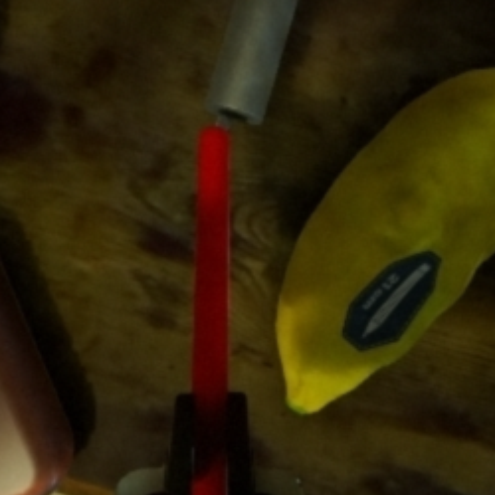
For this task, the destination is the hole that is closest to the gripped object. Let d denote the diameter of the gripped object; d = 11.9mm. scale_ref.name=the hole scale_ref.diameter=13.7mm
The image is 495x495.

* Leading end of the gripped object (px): (214,130)
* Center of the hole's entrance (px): (232,115)
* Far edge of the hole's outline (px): (231,118)
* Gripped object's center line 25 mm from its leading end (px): (213,190)
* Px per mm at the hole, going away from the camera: 0.5
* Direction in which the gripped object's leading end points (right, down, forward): [0.01, -0.94, 0.33]
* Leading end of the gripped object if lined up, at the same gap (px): (226,137)
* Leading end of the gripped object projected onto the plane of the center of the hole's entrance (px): (221,106)
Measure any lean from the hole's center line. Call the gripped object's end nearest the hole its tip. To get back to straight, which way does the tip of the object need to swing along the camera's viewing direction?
Toward the camera
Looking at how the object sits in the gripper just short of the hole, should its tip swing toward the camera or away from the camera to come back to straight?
Its tip should swing 17.7° toward the camera.
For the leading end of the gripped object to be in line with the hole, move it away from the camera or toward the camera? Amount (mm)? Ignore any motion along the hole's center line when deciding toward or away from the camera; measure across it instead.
Unclear from this view: probably between 1.0 mm toward and 16.0 mm away. I'd look again from closer, or from another side.
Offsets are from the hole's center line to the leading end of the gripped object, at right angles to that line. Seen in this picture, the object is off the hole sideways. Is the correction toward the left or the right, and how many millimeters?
Toward the right, 5.4 mm
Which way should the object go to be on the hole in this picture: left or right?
right
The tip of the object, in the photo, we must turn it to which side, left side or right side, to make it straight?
right
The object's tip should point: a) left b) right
b
